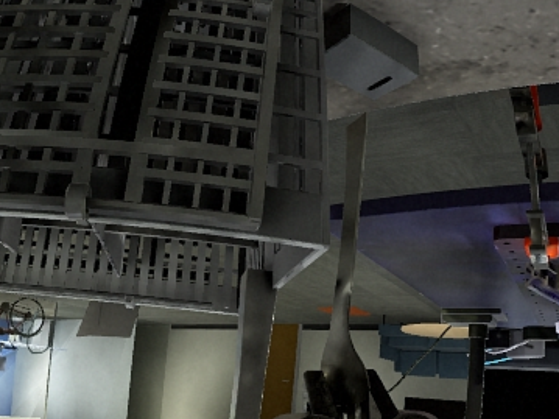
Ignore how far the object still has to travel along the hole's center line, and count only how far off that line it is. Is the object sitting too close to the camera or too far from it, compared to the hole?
Too far

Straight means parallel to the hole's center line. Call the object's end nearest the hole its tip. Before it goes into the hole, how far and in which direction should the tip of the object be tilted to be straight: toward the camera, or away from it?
18° toward the camera

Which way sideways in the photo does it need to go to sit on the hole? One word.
right

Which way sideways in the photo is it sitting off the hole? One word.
left

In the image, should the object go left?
No
